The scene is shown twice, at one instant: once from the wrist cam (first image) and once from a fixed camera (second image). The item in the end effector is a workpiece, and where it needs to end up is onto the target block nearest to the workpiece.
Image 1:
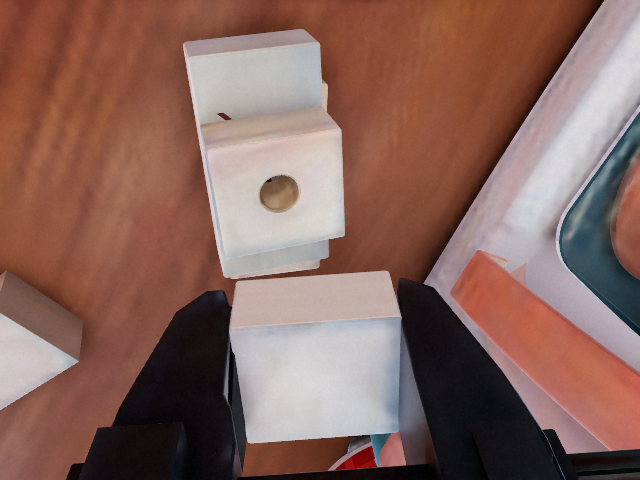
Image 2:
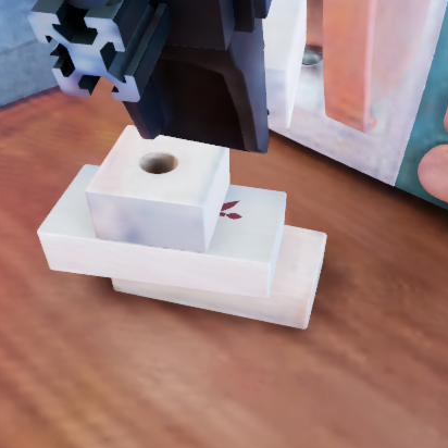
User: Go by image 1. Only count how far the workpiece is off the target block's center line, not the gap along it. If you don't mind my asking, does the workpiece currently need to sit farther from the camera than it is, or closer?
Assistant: closer

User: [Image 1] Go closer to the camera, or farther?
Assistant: Closer.

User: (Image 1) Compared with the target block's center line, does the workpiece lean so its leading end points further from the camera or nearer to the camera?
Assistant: Further

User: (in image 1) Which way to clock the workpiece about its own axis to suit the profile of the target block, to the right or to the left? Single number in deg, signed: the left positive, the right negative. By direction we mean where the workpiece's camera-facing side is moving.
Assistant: 1

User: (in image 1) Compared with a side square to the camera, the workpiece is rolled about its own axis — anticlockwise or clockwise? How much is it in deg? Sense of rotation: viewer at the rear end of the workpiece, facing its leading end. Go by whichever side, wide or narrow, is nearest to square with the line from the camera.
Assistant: 0°

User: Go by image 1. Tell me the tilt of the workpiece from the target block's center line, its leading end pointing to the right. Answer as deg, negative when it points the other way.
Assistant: 11

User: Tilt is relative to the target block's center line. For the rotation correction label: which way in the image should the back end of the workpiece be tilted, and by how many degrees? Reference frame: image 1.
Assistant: Right, 11°
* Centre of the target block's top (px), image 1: [281, 196]
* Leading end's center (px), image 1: [316, 332]
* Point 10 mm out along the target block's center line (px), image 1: [291, 217]
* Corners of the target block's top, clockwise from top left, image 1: [205, 149], [342, 127], [346, 236], [225, 260]
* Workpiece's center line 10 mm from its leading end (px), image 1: [318, 365]
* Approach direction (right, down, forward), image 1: [-0.27, -0.52, 0.81]
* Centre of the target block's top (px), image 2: [162, 162]
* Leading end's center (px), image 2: [233, 75]
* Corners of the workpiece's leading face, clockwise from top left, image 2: [186, 29], [306, 40], [289, 130], [150, 116]
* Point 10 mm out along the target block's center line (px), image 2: [158, 129]
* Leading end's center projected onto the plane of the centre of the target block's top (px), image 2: [234, 172]
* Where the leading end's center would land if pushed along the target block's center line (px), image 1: [287, 262]
